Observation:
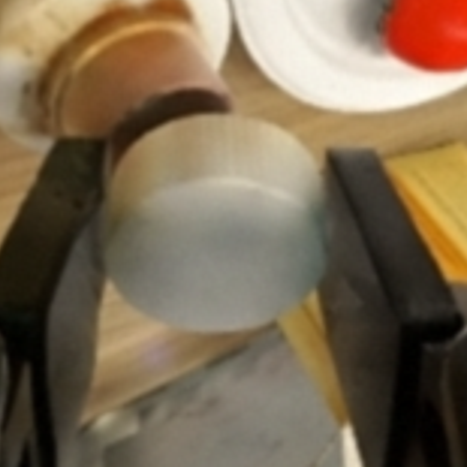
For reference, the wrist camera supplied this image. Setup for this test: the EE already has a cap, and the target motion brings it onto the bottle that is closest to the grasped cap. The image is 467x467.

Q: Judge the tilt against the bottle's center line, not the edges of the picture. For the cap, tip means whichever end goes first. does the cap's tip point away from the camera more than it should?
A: yes
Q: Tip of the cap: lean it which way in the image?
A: Left
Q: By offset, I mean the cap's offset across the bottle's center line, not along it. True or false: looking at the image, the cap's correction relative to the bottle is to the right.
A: False
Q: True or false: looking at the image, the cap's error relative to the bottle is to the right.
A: True
